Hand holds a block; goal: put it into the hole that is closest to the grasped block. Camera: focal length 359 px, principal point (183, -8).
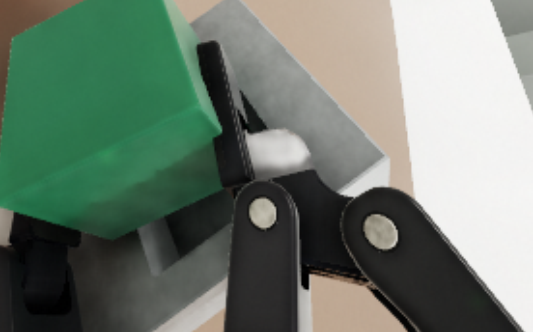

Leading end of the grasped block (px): (164, 132)
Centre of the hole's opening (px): (188, 146)
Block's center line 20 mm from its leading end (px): (137, 109)
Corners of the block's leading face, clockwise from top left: (96, 102), (205, 48), (257, 174), (111, 241)
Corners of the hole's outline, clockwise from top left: (105, 128), (214, 51), (300, 171), (153, 279)
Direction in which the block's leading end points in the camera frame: [0.38, 0.62, 0.68]
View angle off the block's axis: 32°
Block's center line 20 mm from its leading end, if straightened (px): (136, 110)
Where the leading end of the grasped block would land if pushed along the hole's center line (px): (167, 134)
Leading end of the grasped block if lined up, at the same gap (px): (186, 144)
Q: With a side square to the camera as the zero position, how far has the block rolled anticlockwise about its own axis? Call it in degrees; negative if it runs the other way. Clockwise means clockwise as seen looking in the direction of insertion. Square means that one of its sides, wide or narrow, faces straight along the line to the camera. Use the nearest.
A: -31
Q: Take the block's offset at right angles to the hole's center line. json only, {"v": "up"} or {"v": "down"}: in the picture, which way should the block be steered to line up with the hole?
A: {"v": "down"}
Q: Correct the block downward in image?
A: Yes
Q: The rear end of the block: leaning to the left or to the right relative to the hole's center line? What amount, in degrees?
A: 1° right
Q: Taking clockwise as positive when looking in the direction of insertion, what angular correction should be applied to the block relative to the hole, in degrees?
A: -10°
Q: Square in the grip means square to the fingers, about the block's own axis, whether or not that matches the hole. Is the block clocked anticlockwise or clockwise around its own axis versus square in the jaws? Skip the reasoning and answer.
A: Anticlockwise
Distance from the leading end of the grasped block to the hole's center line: 9.5 mm
